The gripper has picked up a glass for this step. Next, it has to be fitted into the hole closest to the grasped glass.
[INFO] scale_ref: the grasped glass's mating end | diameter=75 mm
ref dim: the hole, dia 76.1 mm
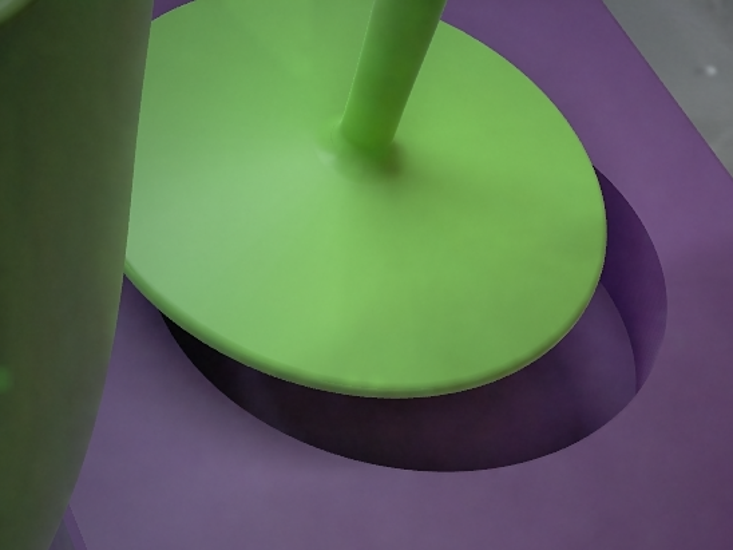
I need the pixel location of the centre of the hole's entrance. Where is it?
[413, 260]
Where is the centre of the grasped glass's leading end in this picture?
[350, 180]
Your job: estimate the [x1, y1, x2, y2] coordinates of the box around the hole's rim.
[147, 84, 667, 471]
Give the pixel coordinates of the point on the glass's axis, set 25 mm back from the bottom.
[393, 51]
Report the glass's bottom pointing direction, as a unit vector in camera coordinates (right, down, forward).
[-0.29, 0.58, 0.76]
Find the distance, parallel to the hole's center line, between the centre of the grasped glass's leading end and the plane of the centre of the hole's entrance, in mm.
11.5 mm
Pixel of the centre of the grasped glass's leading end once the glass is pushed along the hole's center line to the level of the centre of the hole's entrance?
[340, 238]
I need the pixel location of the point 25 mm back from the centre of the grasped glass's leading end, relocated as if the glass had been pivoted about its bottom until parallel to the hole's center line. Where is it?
[375, 42]
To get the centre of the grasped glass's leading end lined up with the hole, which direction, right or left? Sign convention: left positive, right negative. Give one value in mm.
-11.0
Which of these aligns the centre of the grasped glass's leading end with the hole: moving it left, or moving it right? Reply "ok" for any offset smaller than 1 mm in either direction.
Right
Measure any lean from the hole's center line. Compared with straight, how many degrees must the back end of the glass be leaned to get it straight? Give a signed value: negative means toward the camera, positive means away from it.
+2°
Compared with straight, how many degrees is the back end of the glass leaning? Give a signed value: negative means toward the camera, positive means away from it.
-2°
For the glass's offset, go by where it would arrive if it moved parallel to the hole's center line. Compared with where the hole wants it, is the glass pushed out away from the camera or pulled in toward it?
Pushed out
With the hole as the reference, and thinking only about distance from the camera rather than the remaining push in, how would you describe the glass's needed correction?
Closer to the camera
